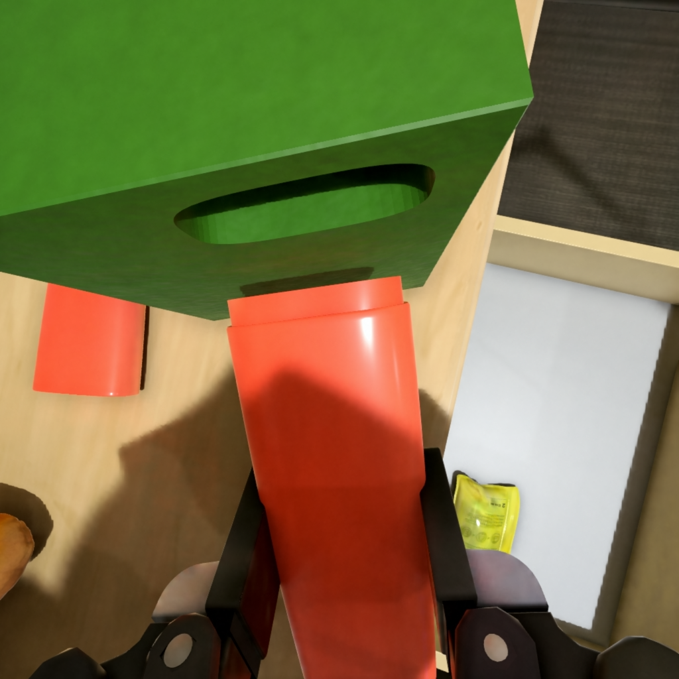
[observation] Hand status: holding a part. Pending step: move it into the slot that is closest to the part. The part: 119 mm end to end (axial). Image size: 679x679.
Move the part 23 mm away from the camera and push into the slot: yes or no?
No. That move goes the wrong way. Tilt the part's tail end 12° toward the camera, pivoting on its leading end. Shift the part 23 mm toward the camera. Then push it straight in.
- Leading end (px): x=313, y=287
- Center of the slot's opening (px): x=305, y=210
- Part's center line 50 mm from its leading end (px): x=342, y=484
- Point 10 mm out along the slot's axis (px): x=313, y=267
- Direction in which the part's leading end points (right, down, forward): [-0.14, -0.98, -0.14]
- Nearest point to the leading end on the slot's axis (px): x=311, y=257
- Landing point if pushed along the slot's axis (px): x=309, y=253
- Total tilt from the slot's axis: 12°
